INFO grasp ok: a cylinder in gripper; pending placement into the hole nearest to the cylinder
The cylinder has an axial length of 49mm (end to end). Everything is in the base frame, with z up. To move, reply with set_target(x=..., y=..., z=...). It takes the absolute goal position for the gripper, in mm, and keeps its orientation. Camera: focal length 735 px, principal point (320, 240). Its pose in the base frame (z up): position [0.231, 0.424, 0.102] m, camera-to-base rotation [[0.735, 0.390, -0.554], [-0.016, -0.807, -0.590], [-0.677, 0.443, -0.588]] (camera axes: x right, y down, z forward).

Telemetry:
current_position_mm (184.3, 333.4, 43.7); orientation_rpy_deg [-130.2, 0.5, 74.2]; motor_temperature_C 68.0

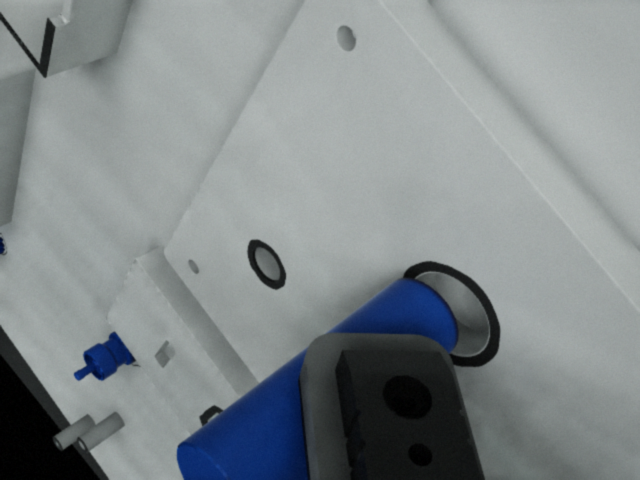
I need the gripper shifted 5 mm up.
set_target(x=184.3, y=333.4, z=48.7)
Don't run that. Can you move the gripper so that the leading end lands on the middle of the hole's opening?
set_target(x=187.6, y=333.6, z=40.7)
